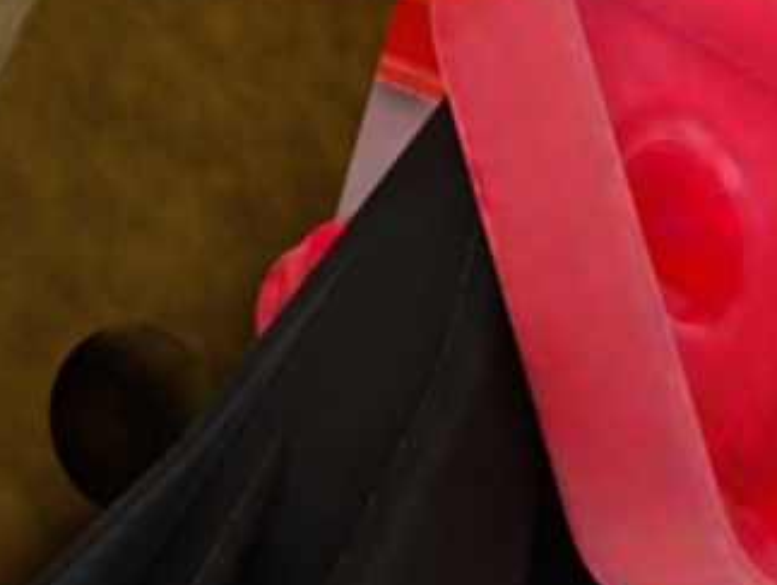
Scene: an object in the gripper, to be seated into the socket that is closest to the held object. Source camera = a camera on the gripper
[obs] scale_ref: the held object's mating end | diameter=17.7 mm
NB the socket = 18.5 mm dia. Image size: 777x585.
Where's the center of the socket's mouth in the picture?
(137, 417)

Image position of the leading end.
(319, 327)

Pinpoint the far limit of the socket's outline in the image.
(214, 388)

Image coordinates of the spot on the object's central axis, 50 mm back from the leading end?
(736, 215)

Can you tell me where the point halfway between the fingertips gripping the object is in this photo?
(608, 108)

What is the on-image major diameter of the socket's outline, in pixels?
195 px

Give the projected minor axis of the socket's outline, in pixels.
170 px

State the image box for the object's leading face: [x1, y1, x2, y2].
[249, 246, 384, 412]

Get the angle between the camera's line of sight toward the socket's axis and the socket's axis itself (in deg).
30 deg

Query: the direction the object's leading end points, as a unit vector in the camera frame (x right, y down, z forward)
[-0.61, 0.29, 0.73]

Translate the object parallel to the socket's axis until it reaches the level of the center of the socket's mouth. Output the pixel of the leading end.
(219, 366)

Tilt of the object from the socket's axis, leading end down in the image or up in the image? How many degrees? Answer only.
Up, 4 deg

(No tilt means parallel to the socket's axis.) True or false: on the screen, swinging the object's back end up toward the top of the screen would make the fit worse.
False

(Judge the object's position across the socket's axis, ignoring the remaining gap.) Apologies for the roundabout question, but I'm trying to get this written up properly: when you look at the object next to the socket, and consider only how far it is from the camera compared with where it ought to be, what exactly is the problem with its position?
It's too far from the camera
